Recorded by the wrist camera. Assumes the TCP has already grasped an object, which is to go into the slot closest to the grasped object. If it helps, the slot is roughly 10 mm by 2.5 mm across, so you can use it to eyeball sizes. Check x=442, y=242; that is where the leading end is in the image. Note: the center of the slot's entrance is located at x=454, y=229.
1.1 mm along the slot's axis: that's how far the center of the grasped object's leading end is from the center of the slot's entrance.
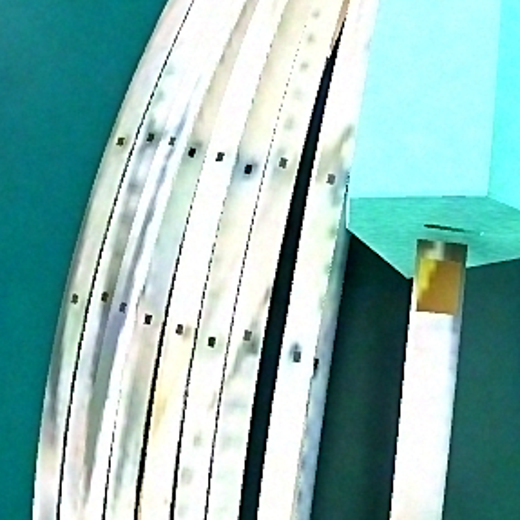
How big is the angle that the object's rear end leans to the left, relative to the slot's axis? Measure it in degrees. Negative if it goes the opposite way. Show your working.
Leading end at x=442, y=242
30 mm back along its center line: x=426, y=410
If it were straight, that would be at x=423, y=409
The difference has a component of 3.1 px to the right
At about 5.68 px/mm, that's 3.1 / 5.68 = 0.5 mm
Its rear end leans asin(0.5 / 30) = 1° that way, so its leading end points to the left
Answer: -1
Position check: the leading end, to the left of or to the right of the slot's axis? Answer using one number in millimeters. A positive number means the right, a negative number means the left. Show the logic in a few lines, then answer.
Leading end at x=442, y=242, slot at x=454, y=229
Gap along the axis ≈ 1.1 mm
Pushed straight in, it lands at x=443, y=236
Its miss has a component of 10.2 px to the left
Scale that way ≈ 5.76 px/mm
Offset = 10.2 / 5.76 = 1.8 mm
Answer: -1.8
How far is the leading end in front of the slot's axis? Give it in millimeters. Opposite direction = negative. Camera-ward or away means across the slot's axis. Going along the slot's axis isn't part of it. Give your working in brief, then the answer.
Leading end at x=442, y=242, slot at x=454, y=229
Gap along the axis ≈ 1.1 mm
Pushed straight in, it lands at x=443, y=236
Its miss has a component of 7.9 px away from the viewer
Scale that way ≈ 1.35 px/mm
Offset = 7.9 / 1.35 = 5.9 mm
Answer: -5.9
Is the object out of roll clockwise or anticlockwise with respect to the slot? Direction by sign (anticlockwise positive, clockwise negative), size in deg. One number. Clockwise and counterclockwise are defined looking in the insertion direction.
7
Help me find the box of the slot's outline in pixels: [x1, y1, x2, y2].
[423, 223, 484, 235]
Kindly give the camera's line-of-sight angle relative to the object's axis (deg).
75
